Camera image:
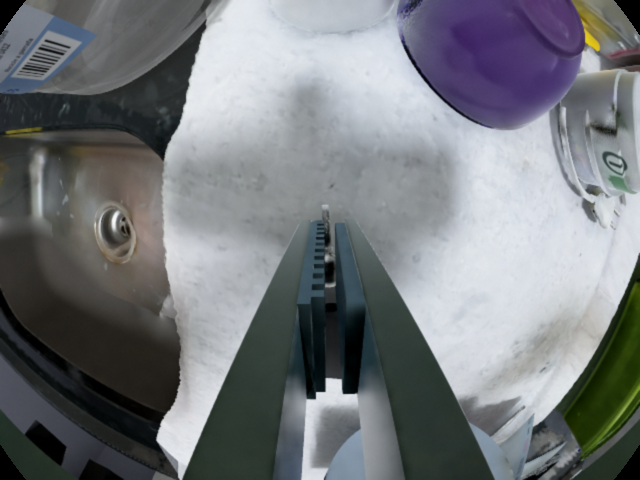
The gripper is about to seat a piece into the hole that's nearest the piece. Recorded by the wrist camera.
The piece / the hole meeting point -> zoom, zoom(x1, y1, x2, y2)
zoom(250, 190, 400, 340)
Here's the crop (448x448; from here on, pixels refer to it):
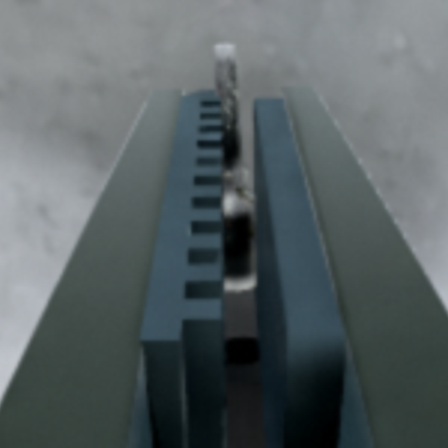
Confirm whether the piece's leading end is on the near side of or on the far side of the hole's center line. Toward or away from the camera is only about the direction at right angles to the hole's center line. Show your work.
Leading end at (236, 285), hole at (241, 350)
Gap along the axis ≈ 7.3 mm
Pushed straight in, it lands at (238, 342)
Its miss has a component of 8.3 px to the far side
Scale that way ≈ 4.31 px/mm
Offset = 8.3 / 4.31 = 1.9 mm
Answer: far side
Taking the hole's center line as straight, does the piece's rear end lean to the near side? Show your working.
Leading end at (236, 285)
20 mm back along its center line: (228, 110)
If it were straight, that would be at (226, 108)
The difference has a component of 1.8 px to the near side
At about 2.05 px/mm, that's 1.8 / 2.05 = 0.9 mm
Its rear end leans asin(0.9 / 20) = 3° that way, so its leading end points to the far side
Answer: yes
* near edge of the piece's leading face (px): (236, 297)
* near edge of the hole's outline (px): (241, 365)
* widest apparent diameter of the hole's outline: 58 px
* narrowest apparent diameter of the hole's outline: 28 px
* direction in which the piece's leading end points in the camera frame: [0.05, 0.95, 0.30]
